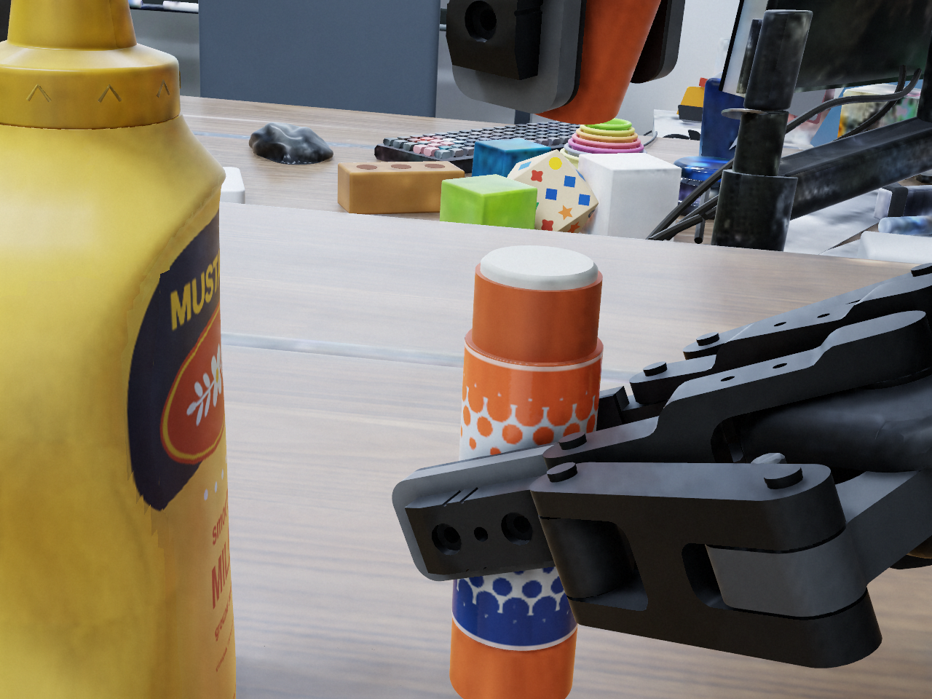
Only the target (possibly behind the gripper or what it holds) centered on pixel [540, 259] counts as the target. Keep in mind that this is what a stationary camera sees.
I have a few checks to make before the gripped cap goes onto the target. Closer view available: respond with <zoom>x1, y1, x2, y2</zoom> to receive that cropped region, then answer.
<zoom>310, 10, 670, 370</zoom>
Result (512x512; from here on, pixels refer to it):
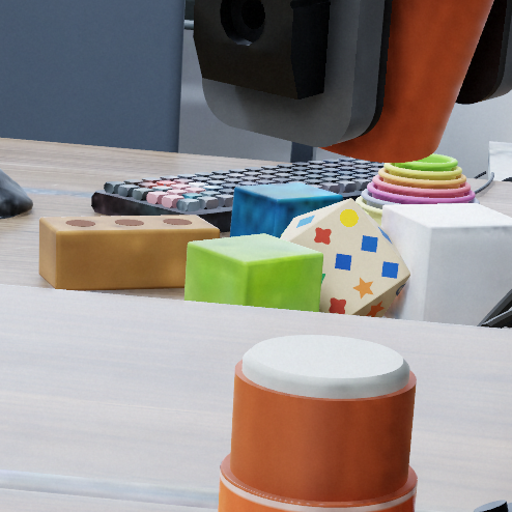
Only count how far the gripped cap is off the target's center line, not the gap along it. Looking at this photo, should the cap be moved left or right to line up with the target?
It should be moved right.
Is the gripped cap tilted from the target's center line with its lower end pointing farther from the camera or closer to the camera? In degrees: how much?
15° farther
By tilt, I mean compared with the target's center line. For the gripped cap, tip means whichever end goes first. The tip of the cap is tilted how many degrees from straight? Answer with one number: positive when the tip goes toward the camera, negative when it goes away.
-15°
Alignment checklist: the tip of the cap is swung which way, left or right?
left
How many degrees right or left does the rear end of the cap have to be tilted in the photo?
14° left.
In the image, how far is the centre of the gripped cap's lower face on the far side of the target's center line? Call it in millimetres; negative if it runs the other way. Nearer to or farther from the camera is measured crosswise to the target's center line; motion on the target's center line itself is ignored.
-1.2
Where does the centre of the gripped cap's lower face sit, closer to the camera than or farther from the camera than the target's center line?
closer
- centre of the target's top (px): (327, 354)
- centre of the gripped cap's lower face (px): (338, 109)
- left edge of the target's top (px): (243, 348)
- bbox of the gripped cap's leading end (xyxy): [236, 60, 439, 163]
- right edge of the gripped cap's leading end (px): (439, 140)
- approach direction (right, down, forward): [-0.05, 0.94, 0.34]
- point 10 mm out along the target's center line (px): (332, 282)
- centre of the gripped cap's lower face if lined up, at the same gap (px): (346, 109)
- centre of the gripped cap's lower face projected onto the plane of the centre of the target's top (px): (320, 356)
